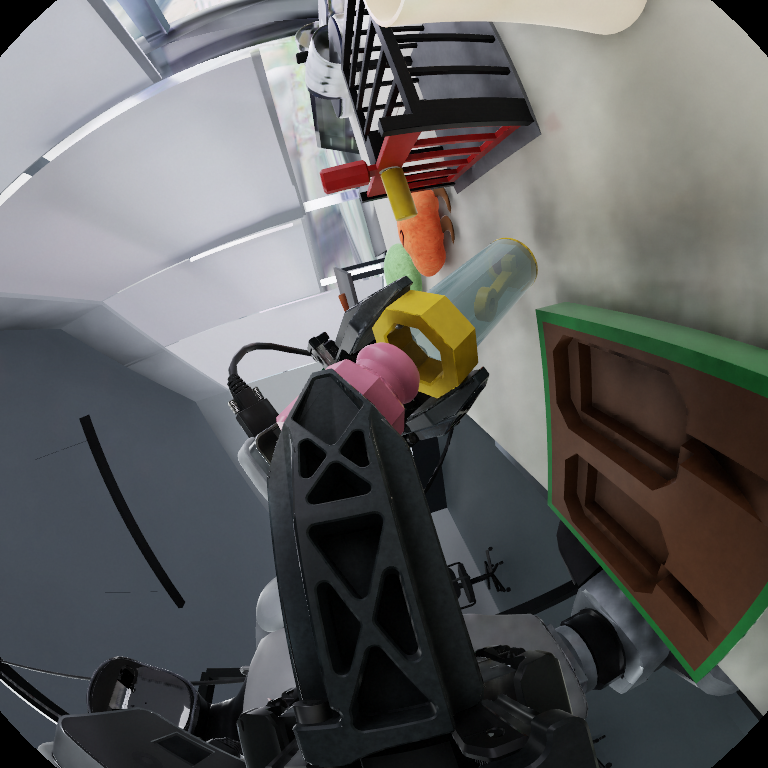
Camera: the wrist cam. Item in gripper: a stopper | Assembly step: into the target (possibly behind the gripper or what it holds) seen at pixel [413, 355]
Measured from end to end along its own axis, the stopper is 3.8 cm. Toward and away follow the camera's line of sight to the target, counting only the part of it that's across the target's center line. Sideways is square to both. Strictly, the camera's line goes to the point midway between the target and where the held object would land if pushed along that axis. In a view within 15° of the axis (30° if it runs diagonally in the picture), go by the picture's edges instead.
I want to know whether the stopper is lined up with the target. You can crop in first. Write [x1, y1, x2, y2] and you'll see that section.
[340, 270, 500, 430]
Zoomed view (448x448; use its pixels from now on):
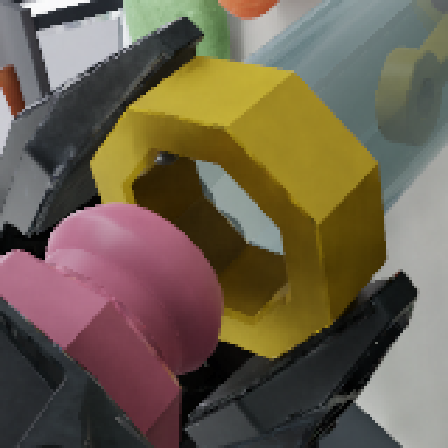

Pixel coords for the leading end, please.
(154, 268)

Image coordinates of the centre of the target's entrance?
(204, 239)

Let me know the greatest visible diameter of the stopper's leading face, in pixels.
177 px

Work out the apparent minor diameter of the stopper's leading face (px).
96 px

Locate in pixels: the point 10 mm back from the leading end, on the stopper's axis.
(100, 327)

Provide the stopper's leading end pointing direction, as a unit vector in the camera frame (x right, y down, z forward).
[0.58, -0.65, 0.49]

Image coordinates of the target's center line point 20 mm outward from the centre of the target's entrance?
(96, 339)

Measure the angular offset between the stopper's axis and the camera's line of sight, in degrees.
58 degrees

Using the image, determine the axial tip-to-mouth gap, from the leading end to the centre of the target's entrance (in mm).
11.5 mm

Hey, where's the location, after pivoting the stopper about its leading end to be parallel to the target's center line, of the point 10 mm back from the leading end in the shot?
(95, 322)

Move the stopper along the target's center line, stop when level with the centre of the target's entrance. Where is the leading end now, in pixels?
(215, 212)

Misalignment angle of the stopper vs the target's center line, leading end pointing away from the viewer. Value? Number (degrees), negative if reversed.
1

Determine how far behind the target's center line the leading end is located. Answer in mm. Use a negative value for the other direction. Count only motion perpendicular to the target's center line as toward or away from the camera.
-5.5

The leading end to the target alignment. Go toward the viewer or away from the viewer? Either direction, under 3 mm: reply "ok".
Away

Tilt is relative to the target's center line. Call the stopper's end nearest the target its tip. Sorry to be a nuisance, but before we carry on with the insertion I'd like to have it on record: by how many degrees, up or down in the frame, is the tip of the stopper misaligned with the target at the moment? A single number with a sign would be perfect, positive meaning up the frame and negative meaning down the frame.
+5°

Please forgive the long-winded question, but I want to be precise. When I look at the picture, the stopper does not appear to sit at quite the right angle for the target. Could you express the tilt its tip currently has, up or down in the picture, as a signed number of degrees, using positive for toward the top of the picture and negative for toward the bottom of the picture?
+5°
